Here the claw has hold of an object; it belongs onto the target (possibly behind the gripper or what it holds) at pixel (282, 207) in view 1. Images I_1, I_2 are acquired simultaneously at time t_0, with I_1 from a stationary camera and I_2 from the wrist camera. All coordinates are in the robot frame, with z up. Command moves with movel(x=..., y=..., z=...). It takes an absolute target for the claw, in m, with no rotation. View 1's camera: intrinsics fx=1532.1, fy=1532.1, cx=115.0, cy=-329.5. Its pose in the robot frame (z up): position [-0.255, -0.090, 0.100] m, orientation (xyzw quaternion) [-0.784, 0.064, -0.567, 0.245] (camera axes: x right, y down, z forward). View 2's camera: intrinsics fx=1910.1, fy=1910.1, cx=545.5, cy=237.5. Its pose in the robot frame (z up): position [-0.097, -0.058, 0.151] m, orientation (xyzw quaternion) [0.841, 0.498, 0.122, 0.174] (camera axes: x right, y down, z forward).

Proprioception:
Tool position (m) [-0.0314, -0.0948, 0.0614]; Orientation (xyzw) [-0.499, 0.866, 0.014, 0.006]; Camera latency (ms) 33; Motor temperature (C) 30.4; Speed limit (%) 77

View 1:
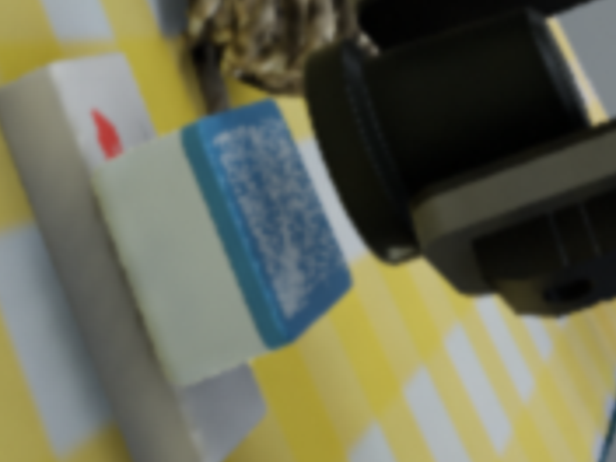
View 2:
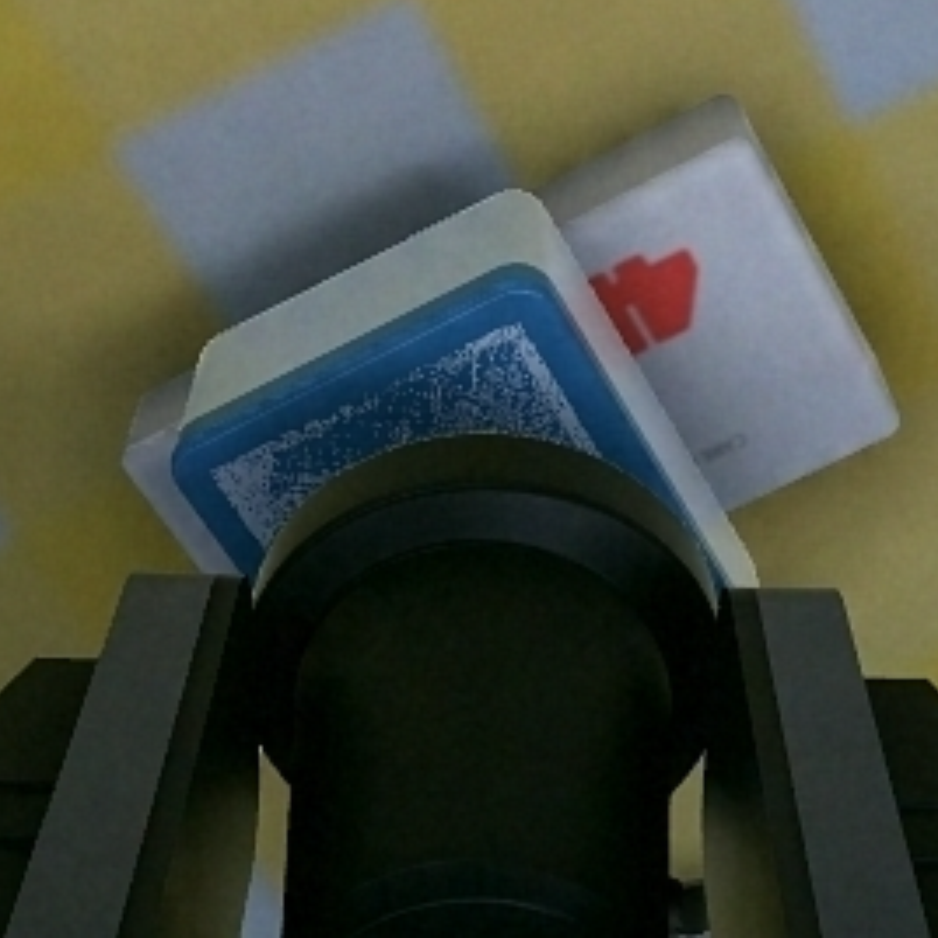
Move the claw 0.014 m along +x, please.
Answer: movel(x=-0.0174, y=-0.0948, z=0.0614)
